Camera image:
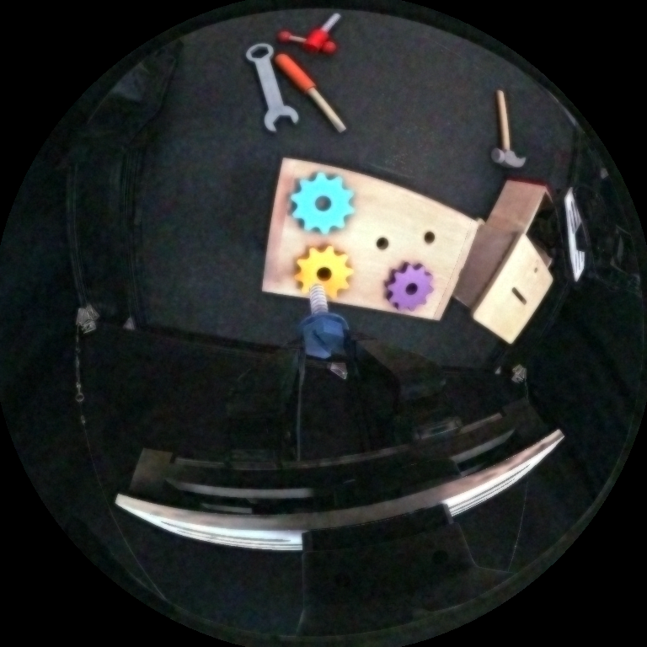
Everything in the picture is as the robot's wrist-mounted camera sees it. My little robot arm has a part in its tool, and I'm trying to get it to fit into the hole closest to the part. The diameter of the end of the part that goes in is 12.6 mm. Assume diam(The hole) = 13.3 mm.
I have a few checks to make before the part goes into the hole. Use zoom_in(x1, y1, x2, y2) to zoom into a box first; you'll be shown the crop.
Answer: zoom_in(260, 250, 360, 350)
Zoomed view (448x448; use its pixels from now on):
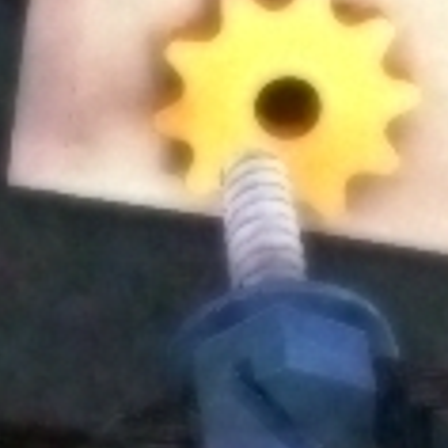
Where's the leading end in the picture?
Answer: (250, 171)
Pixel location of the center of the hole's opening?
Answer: (287, 108)
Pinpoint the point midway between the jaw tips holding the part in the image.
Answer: (284, 391)
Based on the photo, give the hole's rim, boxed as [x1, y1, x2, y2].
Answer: [254, 77, 320, 139]
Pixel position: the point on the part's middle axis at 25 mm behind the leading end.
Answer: (262, 265)
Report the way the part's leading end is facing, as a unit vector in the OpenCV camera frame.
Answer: [-0.10, -0.72, 0.69]
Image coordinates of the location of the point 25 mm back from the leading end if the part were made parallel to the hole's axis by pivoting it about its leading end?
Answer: (258, 235)
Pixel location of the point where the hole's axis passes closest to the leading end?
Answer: (299, 155)
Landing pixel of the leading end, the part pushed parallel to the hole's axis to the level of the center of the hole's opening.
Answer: (244, 123)
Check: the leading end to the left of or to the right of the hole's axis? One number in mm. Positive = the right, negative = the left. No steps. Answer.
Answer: -9
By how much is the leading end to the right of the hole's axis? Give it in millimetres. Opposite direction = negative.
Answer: -9
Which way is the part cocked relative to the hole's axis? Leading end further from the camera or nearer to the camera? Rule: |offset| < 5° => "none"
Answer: Nearer
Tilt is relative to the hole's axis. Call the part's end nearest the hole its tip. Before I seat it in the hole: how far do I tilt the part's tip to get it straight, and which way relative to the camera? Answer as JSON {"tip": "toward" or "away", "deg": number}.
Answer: {"tip": "away", "deg": 13.6}
